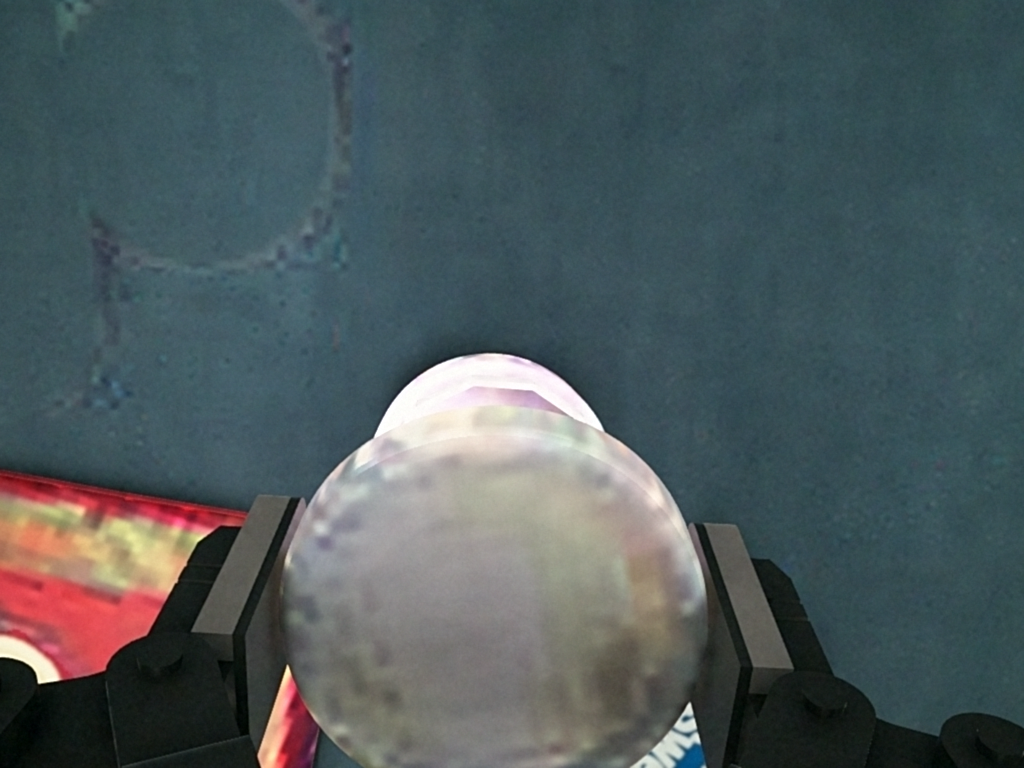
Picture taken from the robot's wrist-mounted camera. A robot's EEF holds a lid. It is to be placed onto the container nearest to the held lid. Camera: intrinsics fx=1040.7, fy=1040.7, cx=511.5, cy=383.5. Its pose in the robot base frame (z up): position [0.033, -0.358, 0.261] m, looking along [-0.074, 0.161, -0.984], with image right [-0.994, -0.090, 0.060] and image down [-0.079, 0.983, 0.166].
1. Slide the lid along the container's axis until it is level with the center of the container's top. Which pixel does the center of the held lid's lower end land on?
[478, 457]

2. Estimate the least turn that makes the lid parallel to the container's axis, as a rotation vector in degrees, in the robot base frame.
[9, -3, 0]

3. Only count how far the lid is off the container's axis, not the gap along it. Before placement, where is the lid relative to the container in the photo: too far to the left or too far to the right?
It's too far to the left.

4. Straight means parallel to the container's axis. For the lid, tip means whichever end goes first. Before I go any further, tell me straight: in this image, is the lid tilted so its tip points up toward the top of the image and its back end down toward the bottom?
Yes

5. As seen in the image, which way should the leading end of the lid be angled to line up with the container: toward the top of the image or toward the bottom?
bottom

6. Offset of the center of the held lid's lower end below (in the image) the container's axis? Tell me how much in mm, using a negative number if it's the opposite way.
-9

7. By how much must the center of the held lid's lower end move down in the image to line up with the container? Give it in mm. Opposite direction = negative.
9

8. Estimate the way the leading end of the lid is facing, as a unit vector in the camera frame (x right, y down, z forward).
[0.01, -0.32, 0.95]

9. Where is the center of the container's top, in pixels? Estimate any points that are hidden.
[494, 495]

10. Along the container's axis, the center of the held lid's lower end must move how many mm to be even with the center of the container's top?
86 mm

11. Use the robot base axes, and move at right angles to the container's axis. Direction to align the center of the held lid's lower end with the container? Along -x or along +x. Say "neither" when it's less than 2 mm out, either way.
-x

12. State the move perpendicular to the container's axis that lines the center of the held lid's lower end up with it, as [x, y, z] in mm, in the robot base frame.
[-4.5, 8.5, 0.0]

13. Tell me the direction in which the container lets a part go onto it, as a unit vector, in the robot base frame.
[0.00, 0.00, -1.00]

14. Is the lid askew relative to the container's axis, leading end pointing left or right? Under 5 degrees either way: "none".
none

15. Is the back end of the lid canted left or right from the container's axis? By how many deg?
left, 3.9 degrees

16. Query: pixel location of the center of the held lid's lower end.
[495, 597]
